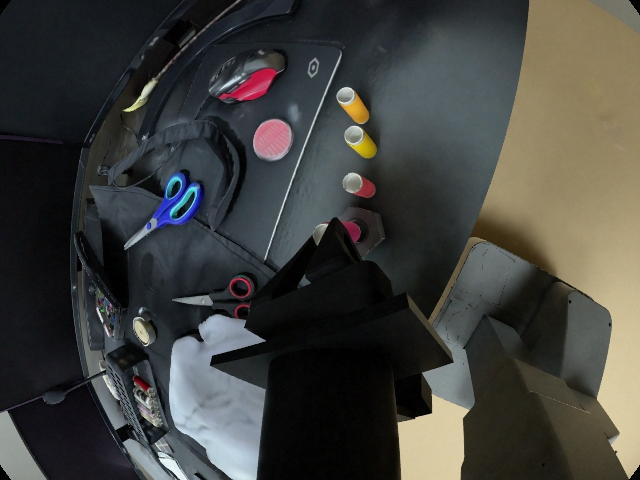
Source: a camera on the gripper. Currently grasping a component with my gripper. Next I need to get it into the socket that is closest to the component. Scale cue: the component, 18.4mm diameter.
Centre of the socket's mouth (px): [355, 231]
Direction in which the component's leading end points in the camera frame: [0.42, -0.07, 0.90]
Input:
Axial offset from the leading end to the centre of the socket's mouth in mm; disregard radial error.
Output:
Hard to tell from this far: roughly 9 to 35 mm. A closer look would help.
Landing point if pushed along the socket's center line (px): [357, 231]
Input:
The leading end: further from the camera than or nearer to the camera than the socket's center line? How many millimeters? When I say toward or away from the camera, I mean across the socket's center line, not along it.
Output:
Nearer, 2.0 mm
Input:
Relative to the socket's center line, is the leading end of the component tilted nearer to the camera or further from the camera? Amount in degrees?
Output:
Unclear from this view: somewhere between 22 degrees nearer and 21 degrees further. I'd look again from closer, or from another side.
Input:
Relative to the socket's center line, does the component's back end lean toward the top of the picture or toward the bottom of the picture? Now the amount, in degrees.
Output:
Unclear from this view: somewhere between 28 degrees up and 15 degrees down. A closer look or another angle would help.
